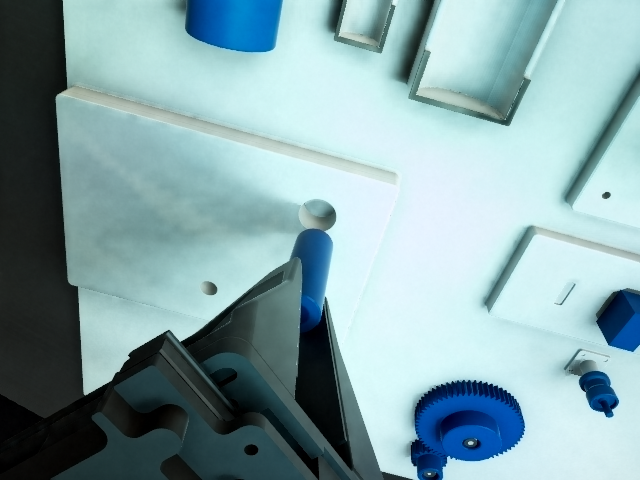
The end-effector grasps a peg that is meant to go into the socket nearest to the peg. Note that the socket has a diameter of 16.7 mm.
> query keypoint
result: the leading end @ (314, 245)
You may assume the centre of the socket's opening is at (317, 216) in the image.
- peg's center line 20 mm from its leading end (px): (308, 269)
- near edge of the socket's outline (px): (321, 199)
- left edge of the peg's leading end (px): (295, 240)
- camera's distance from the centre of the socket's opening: 22.0 cm
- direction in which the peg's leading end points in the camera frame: [0.11, -0.45, 0.89]
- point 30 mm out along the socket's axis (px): (307, 253)
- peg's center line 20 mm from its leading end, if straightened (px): (307, 273)
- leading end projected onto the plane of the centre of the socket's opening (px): (319, 222)

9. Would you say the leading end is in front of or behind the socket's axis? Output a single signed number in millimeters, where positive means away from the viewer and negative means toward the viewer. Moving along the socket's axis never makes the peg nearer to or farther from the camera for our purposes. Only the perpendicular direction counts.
3

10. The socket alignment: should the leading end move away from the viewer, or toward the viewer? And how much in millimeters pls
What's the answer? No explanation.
toward, 3 mm

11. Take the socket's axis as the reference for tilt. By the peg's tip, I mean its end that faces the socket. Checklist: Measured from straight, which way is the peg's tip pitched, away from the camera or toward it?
The tip is pitched 6° away from the camera.

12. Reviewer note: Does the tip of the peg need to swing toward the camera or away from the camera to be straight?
The tip needs to swing 6° toward the camera.
